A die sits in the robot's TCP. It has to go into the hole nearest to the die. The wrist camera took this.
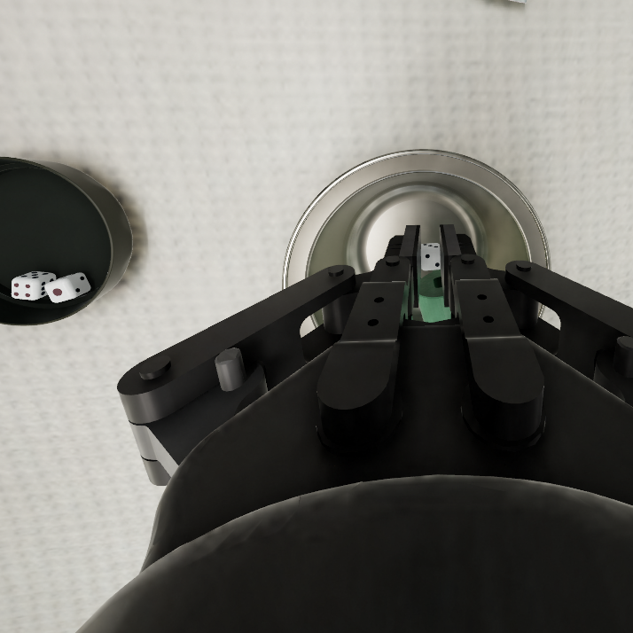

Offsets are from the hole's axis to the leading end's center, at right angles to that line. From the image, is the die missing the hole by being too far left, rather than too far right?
Yes
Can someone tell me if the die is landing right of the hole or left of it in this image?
It's landing left of it.
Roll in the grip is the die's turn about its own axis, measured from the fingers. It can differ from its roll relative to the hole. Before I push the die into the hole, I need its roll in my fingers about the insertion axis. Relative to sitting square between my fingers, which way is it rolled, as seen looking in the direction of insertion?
Counterclockwise
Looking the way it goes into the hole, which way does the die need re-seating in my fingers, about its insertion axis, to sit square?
Clockwise
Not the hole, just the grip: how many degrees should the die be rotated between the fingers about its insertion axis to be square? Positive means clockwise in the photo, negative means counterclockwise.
9°
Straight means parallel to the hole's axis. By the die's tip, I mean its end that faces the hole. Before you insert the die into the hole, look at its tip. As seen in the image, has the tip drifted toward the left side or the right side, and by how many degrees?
The left side, 13 degrees
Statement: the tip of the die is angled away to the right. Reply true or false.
false
